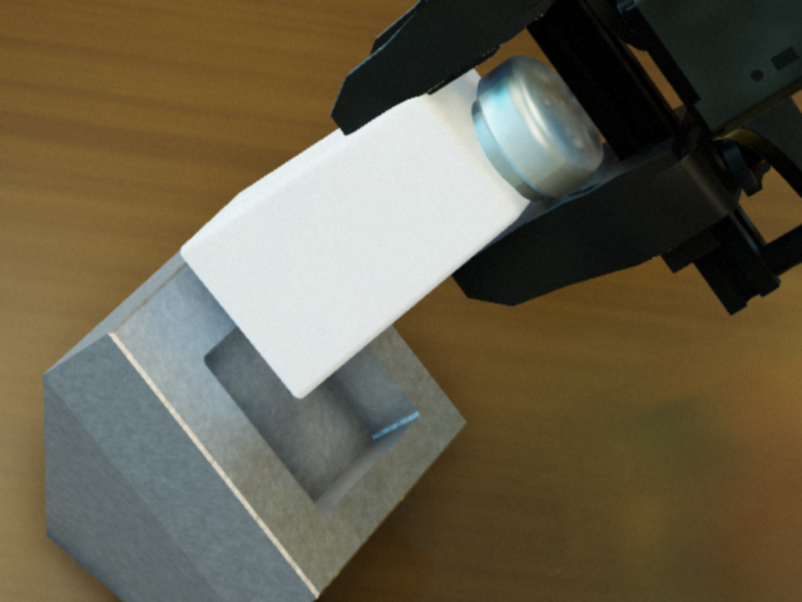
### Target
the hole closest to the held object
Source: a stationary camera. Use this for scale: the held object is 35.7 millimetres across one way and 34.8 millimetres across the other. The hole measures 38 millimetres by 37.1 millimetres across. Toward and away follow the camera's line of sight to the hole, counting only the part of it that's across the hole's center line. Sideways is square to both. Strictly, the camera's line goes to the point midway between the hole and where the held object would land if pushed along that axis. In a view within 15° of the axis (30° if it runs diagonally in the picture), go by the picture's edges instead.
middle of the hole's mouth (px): (314, 387)
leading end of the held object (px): (266, 296)
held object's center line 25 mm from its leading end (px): (367, 223)
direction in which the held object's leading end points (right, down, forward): [-0.75, 0.52, 0.41]
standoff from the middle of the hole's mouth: 8 mm
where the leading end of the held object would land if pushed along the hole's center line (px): (240, 311)
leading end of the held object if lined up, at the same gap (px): (340, 373)

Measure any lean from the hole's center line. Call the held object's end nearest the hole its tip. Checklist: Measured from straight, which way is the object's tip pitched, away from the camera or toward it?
The tip is pitched 17° toward the camera.

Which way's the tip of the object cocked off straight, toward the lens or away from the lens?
Toward

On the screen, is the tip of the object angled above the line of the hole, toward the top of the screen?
No

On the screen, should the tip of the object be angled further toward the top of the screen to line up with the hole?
Yes

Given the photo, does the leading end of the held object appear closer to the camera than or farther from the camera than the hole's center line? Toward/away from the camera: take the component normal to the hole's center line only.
closer

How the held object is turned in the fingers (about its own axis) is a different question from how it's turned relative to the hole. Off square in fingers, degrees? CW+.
+2°

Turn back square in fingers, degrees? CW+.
-2°
